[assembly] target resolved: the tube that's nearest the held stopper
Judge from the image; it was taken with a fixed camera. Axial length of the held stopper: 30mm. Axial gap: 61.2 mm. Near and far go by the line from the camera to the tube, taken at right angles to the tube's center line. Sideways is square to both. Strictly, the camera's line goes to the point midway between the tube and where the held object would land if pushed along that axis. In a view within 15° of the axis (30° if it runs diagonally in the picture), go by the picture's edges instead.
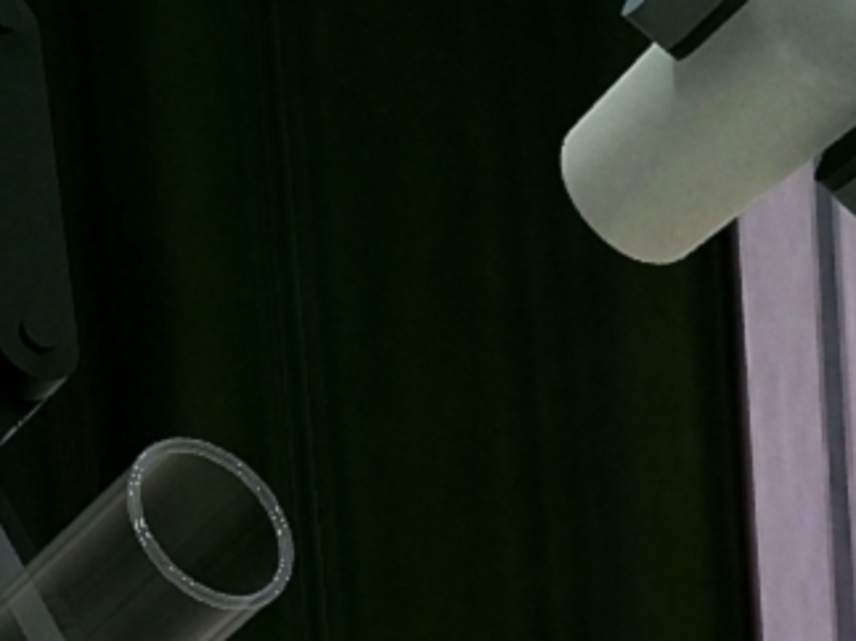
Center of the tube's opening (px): (213, 520)
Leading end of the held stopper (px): (622, 197)
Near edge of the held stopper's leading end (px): (587, 230)
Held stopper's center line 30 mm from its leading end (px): (825, 16)
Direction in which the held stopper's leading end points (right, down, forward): [-0.57, 0.50, 0.66]
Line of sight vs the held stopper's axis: 56°
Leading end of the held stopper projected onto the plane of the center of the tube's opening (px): (269, 520)

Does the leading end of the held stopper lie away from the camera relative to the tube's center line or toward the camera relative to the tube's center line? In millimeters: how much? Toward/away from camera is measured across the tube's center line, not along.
Away, 6.4 mm

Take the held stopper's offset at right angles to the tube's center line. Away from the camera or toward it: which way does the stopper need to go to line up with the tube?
toward

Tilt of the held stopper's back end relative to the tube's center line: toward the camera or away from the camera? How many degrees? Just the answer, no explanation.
Away, 1°
